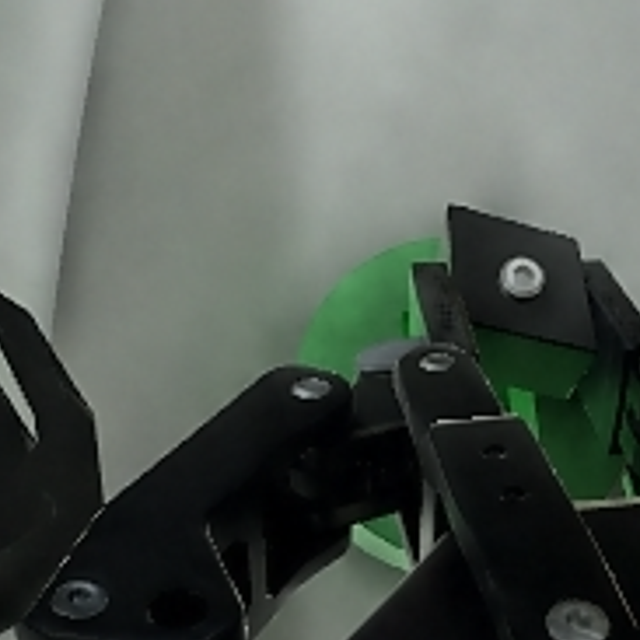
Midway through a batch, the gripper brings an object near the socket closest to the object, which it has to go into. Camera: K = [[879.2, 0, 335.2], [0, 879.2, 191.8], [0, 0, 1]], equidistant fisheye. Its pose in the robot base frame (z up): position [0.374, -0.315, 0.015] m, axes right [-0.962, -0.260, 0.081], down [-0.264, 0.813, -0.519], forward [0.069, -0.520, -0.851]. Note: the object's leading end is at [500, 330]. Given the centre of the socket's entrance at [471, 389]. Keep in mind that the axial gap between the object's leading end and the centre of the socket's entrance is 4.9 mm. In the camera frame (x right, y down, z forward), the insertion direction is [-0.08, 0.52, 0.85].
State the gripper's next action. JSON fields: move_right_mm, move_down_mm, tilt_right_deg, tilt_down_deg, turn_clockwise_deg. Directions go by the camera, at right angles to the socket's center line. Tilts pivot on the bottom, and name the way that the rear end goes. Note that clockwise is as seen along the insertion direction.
{"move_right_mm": -5.7, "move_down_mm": 11.2, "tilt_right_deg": 5, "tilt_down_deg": 1, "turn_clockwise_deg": 0}

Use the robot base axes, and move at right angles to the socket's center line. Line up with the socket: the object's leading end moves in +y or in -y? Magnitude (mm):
+y, 12.3 mm

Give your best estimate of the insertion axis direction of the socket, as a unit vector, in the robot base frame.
[0.00, 0.00, -1.00]

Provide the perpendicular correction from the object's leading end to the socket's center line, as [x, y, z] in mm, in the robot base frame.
[2.6, 12.3, 0.0]

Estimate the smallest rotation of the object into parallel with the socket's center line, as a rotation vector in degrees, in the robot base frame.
[0, -5, 0]

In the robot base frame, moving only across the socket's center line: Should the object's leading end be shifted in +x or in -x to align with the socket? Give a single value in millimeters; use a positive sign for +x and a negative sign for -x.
+2.6
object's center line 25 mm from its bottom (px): [522, 274]
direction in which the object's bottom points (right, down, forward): [0.00, 0.54, 0.84]
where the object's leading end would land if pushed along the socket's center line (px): [494, 339]
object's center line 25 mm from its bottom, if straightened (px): [533, 277]
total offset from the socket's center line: 12.6 mm
